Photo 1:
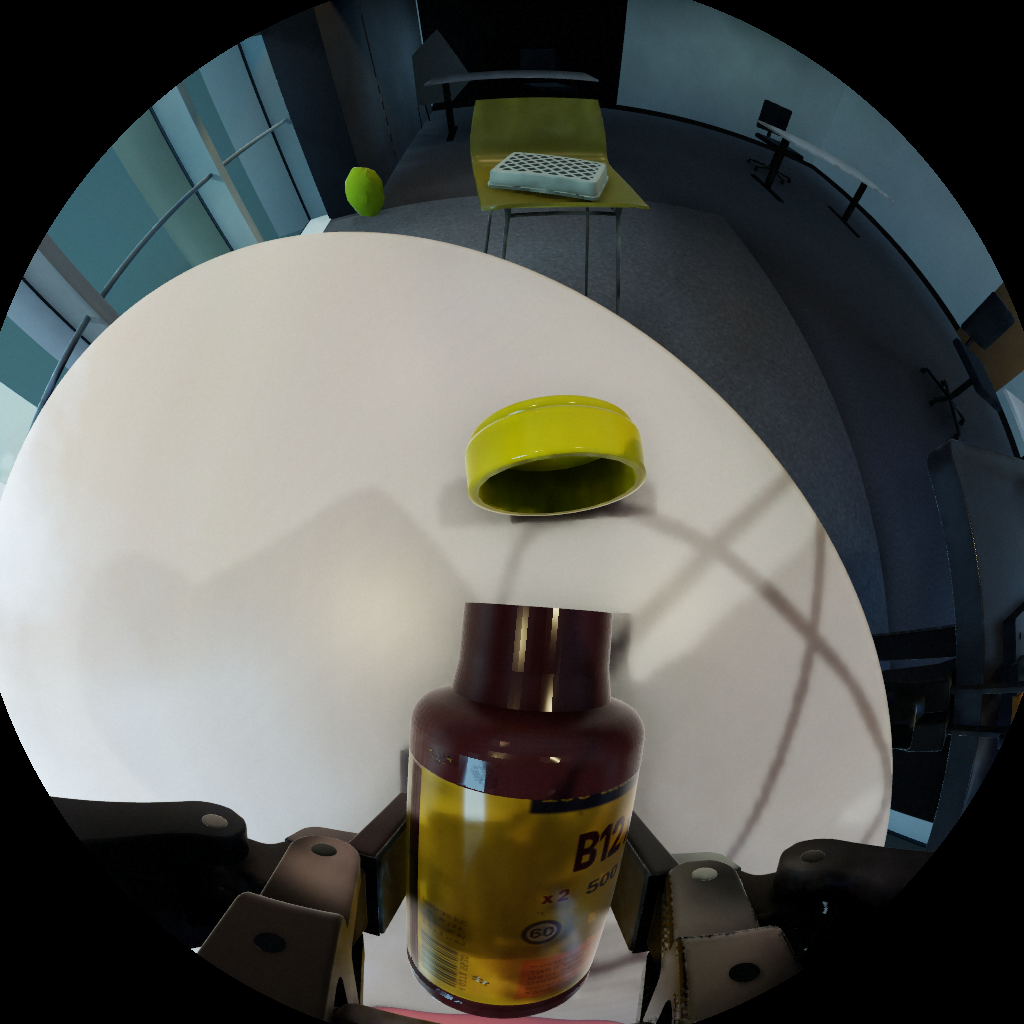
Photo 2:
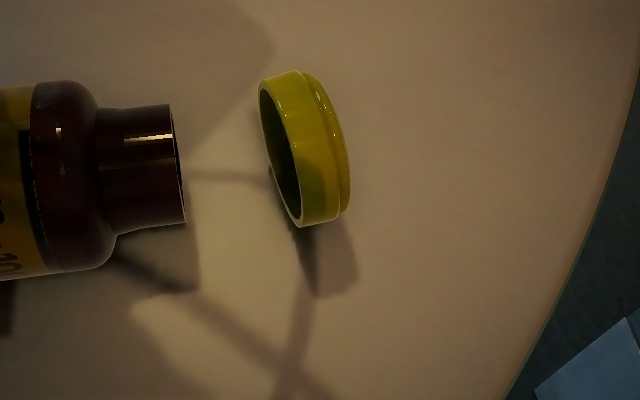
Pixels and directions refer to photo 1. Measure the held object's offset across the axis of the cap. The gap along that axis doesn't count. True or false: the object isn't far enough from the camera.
False

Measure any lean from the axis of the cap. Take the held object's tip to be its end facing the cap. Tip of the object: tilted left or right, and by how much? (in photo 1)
Right by 9°

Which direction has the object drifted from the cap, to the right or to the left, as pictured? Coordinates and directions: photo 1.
It has drifted to the left.

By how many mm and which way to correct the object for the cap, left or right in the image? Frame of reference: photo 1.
7 mm right

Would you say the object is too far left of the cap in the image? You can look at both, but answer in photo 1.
Yes
